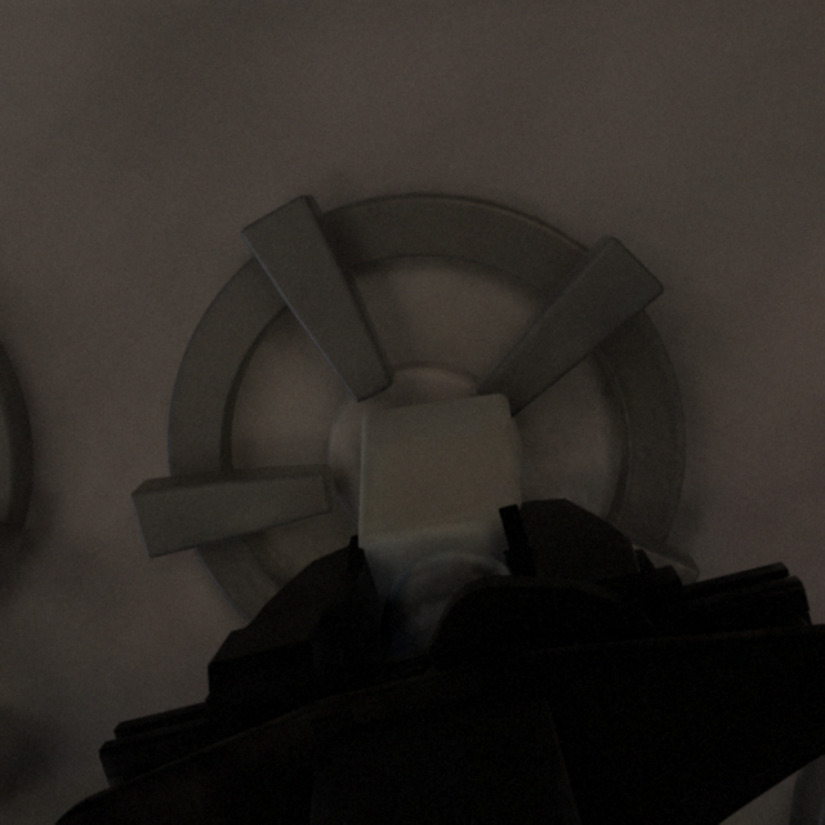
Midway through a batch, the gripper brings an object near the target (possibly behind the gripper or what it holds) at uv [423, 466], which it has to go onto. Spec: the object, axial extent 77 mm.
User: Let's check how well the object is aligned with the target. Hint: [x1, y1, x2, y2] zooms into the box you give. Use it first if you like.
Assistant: [330, 280, 700, 650]
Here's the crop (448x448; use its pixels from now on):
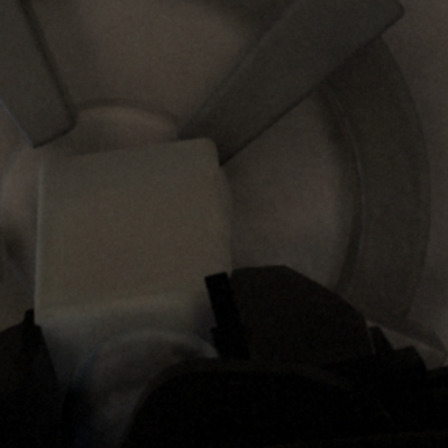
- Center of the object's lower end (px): [138, 227]
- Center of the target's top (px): [112, 226]
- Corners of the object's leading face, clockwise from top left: [37, 160], [214, 134], [234, 292], [67, 314]
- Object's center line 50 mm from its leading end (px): [145, 370]
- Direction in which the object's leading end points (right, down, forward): [0.01, -0.37, 0.93]
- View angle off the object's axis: 25 deg
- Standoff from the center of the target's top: 12.5 mm
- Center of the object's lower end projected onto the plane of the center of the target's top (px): [139, 209]

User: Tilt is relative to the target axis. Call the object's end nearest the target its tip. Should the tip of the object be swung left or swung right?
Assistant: It should be swung right.

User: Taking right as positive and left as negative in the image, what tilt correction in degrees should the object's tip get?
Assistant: 2°

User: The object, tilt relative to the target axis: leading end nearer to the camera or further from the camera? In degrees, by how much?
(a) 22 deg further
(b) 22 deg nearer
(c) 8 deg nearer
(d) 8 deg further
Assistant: c

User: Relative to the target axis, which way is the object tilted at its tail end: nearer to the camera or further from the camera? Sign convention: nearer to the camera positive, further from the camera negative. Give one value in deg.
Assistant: -8

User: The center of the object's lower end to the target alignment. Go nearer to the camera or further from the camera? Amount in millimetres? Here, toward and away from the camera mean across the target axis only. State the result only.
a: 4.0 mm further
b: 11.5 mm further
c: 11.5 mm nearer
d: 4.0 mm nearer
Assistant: a

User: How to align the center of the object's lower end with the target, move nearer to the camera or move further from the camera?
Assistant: Further

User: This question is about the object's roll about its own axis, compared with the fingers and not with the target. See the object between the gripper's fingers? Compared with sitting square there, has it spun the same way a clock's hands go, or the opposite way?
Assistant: It has spun the same way as a clock's hands, by 7°.

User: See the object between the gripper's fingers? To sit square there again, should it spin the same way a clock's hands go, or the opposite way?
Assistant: It should spin the opposite way to a clock's hands, by 7°.

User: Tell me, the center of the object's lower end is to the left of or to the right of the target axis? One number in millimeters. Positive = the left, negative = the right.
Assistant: -5.1

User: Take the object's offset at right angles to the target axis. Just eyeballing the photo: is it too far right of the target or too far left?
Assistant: It's too far right.
